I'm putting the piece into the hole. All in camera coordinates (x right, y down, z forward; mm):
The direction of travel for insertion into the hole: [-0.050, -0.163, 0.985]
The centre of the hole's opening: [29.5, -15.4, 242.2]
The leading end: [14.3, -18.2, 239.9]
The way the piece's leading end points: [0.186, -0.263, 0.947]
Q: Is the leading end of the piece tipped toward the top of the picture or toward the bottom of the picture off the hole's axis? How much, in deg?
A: up, 6°
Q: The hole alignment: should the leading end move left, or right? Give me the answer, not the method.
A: right
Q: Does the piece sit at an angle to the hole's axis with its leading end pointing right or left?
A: right
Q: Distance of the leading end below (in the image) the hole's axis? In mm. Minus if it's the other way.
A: -3.2
